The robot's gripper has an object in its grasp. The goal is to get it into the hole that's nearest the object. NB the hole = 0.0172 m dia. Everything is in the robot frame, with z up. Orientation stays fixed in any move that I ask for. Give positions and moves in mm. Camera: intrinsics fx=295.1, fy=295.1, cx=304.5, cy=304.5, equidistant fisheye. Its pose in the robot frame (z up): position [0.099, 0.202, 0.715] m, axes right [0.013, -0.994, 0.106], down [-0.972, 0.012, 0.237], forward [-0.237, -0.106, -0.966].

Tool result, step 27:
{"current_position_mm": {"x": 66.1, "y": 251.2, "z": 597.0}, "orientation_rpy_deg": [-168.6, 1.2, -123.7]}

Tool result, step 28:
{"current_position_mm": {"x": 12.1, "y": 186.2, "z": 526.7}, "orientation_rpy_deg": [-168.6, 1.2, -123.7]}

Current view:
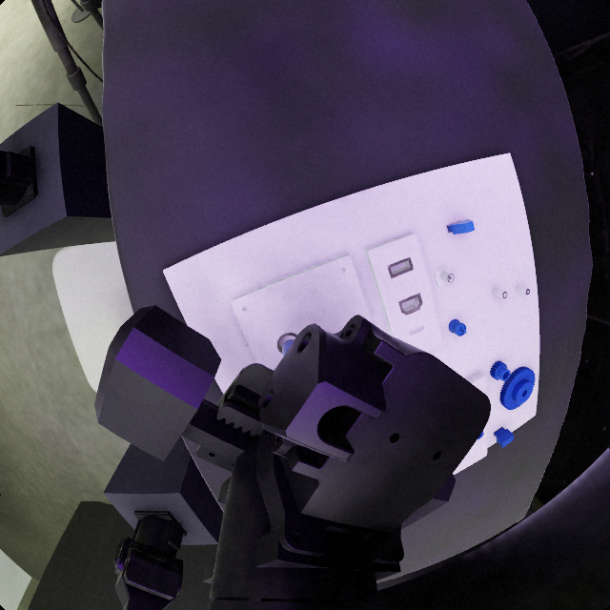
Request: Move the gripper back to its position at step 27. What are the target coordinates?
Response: {"x": 66.1, "y": 251.2, "z": 597.0}
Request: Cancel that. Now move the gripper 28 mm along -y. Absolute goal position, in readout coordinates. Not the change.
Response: {"x": 12.1, "y": 158.2, "z": 526.7}
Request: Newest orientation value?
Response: [-168.6, 1.2, -123.7]
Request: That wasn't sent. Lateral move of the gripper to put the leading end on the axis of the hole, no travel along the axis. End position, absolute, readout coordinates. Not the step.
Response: {"x": 8.0, "y": 187.1, "z": 526.7}
